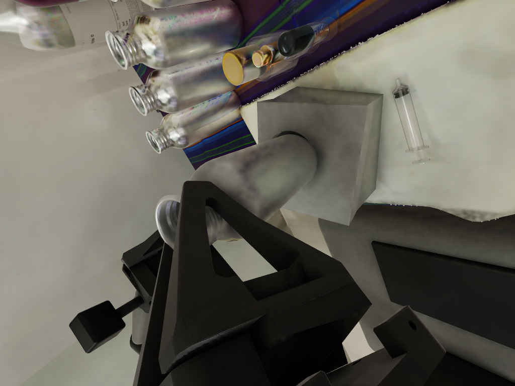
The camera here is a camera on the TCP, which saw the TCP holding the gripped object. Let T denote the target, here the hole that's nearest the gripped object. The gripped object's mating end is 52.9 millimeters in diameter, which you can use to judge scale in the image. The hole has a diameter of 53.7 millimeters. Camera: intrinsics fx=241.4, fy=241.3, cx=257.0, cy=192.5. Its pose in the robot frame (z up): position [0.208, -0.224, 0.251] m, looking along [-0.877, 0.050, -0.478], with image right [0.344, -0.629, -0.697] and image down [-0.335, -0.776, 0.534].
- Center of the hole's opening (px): (289, 157)
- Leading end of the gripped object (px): (291, 160)
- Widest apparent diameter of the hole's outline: 52 px
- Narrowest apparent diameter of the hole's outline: 46 px
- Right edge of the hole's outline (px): (314, 161)
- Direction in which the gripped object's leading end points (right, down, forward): [0.48, -0.34, 0.81]
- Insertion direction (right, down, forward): [0.53, -0.38, 0.76]
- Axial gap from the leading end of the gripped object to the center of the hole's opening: 9.0 mm
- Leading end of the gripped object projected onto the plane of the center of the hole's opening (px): (295, 158)

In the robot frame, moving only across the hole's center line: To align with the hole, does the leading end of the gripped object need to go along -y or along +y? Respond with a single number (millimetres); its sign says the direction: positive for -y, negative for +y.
-5.2

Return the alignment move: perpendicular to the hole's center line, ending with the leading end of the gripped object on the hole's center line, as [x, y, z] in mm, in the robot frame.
[-4.1, 5.2, 1.6]

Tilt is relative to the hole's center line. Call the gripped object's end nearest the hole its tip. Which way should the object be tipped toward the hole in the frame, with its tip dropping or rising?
rising

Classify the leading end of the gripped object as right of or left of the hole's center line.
Right

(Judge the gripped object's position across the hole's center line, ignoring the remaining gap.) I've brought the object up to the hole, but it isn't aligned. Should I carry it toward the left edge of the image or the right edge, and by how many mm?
The left edge, 6.8 mm

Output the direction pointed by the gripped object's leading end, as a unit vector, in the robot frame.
[-0.43, 0.00, -0.90]
